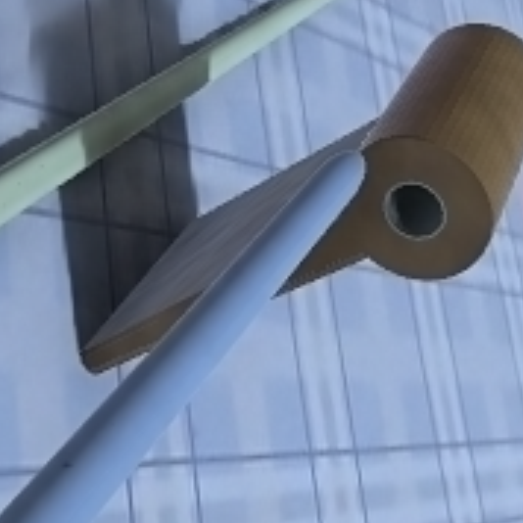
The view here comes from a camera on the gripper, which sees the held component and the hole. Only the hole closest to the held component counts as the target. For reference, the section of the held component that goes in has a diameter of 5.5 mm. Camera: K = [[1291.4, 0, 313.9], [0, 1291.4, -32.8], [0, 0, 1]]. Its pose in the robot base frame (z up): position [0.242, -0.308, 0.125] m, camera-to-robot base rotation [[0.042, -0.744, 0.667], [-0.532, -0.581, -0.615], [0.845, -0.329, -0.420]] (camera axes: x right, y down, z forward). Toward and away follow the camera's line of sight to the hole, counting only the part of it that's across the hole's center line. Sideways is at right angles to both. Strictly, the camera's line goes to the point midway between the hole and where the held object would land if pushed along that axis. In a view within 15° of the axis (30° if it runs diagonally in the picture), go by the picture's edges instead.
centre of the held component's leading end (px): (357, 156)
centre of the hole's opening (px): (414, 210)
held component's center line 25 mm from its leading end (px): (267, 261)
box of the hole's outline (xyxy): [386, 184, 443, 237]
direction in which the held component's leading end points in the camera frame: [0.41, -0.32, 0.85]
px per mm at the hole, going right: 8.2
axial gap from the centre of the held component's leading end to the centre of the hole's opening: 1 mm
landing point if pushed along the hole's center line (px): (359, 153)
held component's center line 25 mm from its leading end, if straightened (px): (288, 260)

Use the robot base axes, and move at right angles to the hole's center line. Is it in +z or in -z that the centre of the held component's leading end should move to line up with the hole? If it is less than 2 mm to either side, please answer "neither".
+z

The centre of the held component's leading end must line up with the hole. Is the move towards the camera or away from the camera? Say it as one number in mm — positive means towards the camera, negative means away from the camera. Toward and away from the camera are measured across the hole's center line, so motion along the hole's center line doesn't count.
-3

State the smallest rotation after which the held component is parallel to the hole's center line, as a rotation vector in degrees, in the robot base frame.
[3, 5, 1]

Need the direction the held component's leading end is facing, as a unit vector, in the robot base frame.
[0.82, -0.56, 0.09]

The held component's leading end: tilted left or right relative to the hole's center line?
right

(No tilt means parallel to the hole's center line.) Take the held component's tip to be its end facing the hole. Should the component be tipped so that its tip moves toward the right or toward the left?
Its tip should move toward the left.

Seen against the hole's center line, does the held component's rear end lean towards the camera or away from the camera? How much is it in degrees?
away, 4 degrees

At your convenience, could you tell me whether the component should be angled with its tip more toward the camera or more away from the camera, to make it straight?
Away

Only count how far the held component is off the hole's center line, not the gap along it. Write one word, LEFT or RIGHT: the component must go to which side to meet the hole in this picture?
RIGHT

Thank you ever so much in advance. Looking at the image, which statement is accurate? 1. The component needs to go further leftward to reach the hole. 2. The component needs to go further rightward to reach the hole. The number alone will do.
2
